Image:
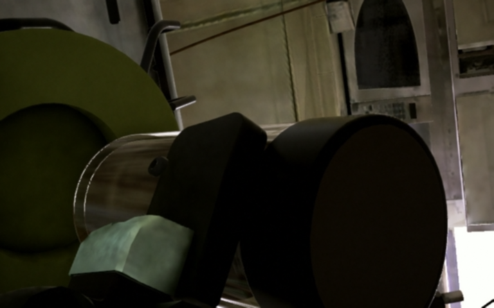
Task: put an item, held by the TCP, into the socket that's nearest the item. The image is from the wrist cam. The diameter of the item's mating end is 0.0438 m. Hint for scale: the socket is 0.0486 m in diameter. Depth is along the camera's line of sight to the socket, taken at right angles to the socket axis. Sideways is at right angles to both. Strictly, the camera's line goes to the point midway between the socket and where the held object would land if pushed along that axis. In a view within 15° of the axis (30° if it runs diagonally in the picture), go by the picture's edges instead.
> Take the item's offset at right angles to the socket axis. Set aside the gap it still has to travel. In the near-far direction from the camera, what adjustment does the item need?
Move it nearer the camera.
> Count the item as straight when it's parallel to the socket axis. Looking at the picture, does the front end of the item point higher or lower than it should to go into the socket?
lower
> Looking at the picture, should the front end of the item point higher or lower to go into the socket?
higher
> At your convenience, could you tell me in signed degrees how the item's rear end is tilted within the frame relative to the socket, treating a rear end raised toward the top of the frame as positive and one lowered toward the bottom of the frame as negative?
+9°
